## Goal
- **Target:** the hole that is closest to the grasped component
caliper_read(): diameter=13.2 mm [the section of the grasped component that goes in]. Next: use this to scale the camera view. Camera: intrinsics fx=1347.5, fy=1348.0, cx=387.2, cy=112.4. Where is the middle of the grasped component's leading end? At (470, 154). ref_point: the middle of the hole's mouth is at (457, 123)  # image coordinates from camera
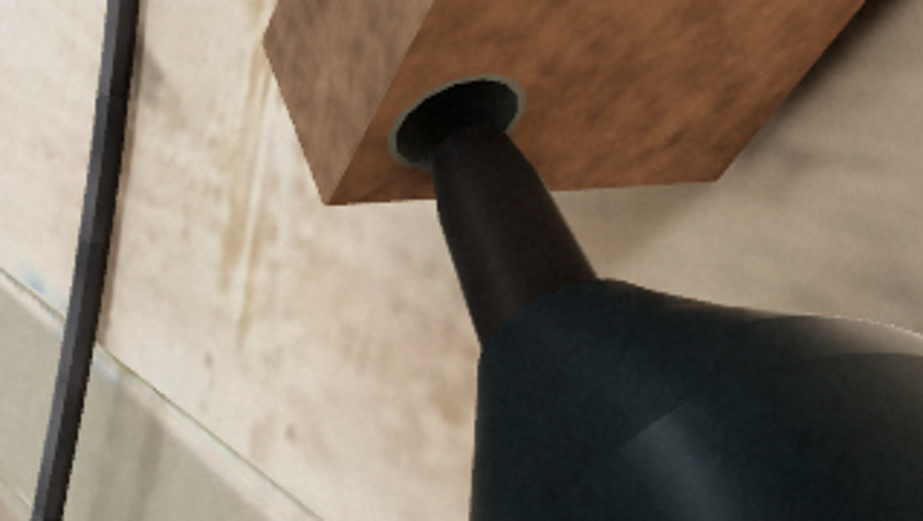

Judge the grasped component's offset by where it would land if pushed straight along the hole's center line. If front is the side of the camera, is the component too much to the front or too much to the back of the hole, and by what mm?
Too much to the back, 6.4 mm.

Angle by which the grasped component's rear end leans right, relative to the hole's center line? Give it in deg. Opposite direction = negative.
-1

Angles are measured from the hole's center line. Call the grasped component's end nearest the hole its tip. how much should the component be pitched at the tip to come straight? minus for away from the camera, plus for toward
+6°

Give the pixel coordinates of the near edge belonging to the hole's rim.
(441, 89)

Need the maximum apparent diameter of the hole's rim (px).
130 px

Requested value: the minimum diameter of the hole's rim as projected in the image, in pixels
70 px

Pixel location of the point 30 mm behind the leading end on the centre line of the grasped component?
(564, 368)

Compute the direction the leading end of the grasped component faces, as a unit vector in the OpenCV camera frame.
[-0.28, -0.71, 0.64]

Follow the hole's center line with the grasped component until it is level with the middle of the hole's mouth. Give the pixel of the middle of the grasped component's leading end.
(468, 151)
